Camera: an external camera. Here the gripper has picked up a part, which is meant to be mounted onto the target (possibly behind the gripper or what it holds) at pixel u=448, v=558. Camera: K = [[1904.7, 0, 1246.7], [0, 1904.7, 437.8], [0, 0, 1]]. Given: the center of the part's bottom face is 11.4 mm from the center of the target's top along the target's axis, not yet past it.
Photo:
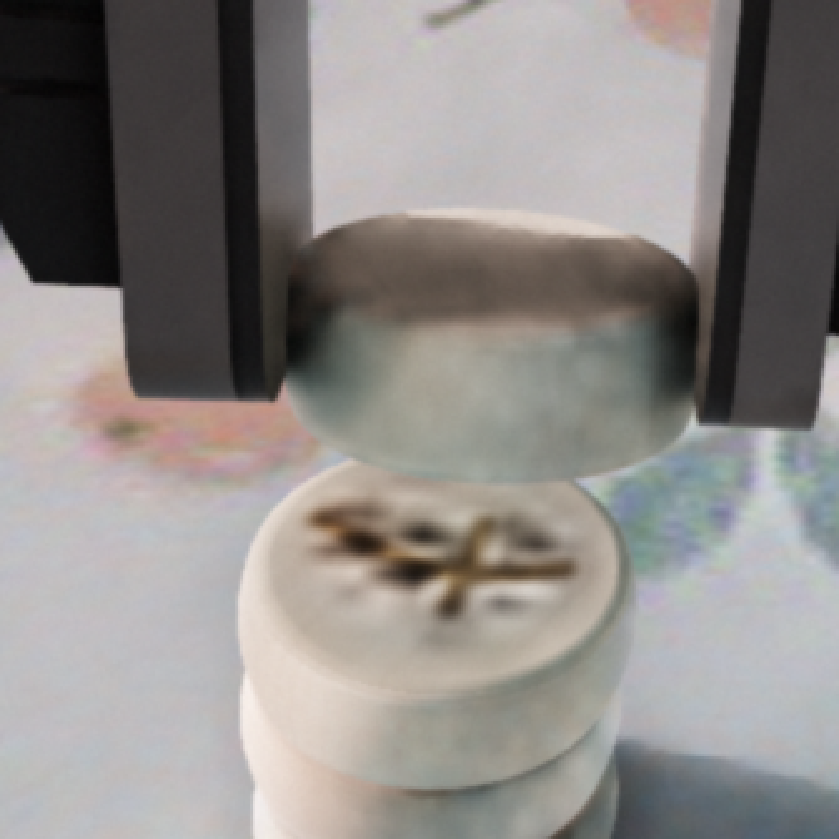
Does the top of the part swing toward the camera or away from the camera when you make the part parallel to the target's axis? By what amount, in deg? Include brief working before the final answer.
Bottom at [498, 412]
10 mm back along its center line: [502, 264]
If it were straight, that would be at [508, 290]
The difference has a component of 32.1 px away from the camera
At about 10.06 px/mm, that's 32.1 / 10.06 = 3.2 mm
Its top leans asin(3.2 / 10) = 19° that way, so its bottom points toward the camera
Answer: toward, 19°
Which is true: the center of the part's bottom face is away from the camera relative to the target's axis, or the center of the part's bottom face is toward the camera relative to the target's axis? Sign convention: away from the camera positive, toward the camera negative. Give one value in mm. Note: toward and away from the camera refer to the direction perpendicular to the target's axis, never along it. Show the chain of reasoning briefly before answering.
Bottom at [498, 412], target at [448, 558]
Gap along the axis ≈ 11.4 mm
Pushed straight on, it lands at [488, 537]
Its miss has a component of 22.2 px away from the camera
Scale that way ≈ 10.72 px/mm
Offset = 22.2 / 10.72 = 2.1 mm
Answer: 2.1
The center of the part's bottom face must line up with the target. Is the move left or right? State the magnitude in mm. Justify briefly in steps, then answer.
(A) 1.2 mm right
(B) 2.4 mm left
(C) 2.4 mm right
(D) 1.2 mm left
Bottom at [498, 412], target at [448, 558]
Gap along the axis ≈ 11.4 mm
Pushed straight on, it lands at [488, 537]
Its miss has a component of 38.1 px right
Scale that way ≈ 16.12 px/mm
Offset = 38.1 / 16.12 = 2.4 mm
Answer: B
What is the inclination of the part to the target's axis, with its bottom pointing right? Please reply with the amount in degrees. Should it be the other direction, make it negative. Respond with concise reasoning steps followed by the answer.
Bottom at [498, 412]
10 mm back along its center line: [502, 264]
If it were straight, that would be at [508, 290]
The difference has a component of 7.1 px left
At about 17.52 px/mm, that's 7.1 / 17.52 = 0.4 mm
Its top leans asin(0.4 / 10) = 2° that way, so its bottom points right
Answer: 2
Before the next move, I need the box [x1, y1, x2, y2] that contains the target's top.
[246, 436, 634, 697]
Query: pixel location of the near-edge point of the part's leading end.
[491, 493]
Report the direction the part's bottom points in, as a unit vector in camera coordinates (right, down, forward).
[-0.17, 0.91, 0.37]
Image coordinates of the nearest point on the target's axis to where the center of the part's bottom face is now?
[456, 432]
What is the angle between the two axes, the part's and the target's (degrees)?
19°
